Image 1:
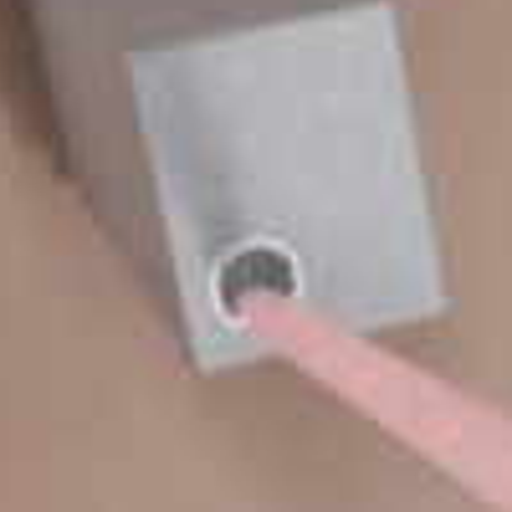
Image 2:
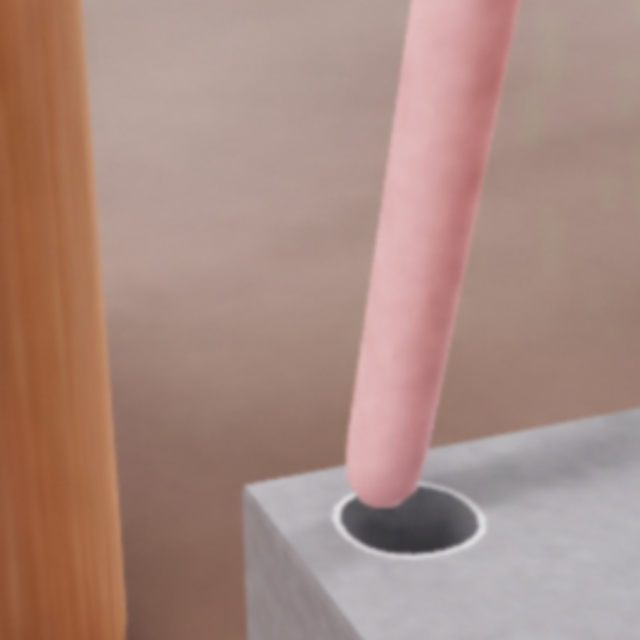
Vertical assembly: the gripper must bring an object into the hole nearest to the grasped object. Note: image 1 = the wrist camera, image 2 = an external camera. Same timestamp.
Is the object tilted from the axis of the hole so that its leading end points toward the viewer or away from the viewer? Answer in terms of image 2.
Away
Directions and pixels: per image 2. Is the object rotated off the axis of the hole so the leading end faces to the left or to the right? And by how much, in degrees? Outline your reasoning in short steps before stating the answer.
Leading end at (377, 501)
20 mm back along its center line: (433, 180)
If it were straight, that would be at (377, 173)
The difference has a component of 55.6 px to the right
At about 20.38 px/mm, that's 55.6 / 20.38 = 2.7 mm
Its back end leans asin(2.7 / 20) = 8° that way, so its leading end points to the left
Answer: 8° left
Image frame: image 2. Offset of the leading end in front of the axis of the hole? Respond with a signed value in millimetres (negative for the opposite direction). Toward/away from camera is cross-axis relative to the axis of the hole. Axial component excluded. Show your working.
Image 2: leading end at (377, 501), hole at (408, 519)
Image 1: leading end at (251, 304), hole at (256, 284)
Let g be the gap along the axis, d the offset away from image 2's camera, and s the offset to the right in image 2
s ≈ -1.7 mm
In image 2 it looks 0.9 mm out along the axis: 0.85 g + 0.52 d = 0.9
In image 1 it looks 1.2 mm out along the axis: 0.38 g - 0.7 d - 0.61 s = 1.2
Solving: g = 0.9 mm, d = 0.3 mm
Answer: -0.3
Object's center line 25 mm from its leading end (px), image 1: (341, 360)
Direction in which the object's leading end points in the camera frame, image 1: [-0.48, -0.29, 0.83]
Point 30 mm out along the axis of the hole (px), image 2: (413, 4)
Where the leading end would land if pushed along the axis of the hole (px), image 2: (377, 515)
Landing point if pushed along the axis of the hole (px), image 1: (249, 301)
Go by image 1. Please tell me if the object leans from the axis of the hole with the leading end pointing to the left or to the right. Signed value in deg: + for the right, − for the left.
-5
